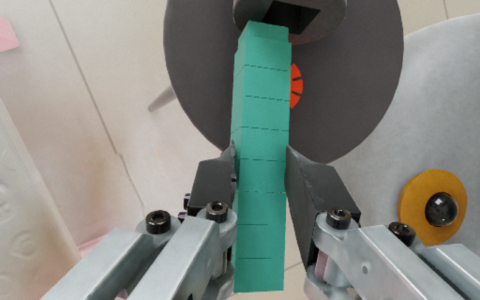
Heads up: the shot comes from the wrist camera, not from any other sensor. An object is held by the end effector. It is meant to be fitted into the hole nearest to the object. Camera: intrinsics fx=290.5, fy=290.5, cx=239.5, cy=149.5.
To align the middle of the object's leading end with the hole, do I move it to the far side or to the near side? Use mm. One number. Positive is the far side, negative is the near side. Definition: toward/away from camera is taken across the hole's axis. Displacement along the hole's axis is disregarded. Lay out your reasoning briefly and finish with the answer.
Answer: Leading end at [262, 33], hole at [287, 19]
Gap along the axis ≈ 4.9 mm
Pushed straight in, it lands at [262, 23]
Its miss has a component of 4.4 px to the far side
Scale that way ≈ 1.24 px/mm
Offset = 4.4 / 1.24 = 3.5 mm
Answer: -3.5

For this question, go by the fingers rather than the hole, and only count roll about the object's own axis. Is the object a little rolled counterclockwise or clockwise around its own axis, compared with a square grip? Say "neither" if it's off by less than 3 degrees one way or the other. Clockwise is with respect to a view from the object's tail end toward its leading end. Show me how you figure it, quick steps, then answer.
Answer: Across its leading end, its midline runs from [242, 30] to [280, 36]
Square in the fingers, that would run from [242, 32] to [282, 34]
So it's rolled about 13° clockwise
Answer: Clockwise

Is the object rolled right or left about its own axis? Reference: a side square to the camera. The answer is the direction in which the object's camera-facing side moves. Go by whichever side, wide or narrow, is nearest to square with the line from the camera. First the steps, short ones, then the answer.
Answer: Across its leading end, its midline runs from [242, 30] to [280, 36]
Square to the camera, that would run from [242, 33] to [282, 33]
So it's rolled about 18° right
Answer: Right

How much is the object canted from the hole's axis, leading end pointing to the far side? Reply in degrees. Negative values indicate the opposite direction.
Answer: -2
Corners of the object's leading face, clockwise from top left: [248, 19], [289, 27], [273, 45], [237, 39]
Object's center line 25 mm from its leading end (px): [260, 85]
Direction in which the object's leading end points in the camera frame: [0.05, -0.99, 0.10]
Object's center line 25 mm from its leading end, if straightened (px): [259, 85]
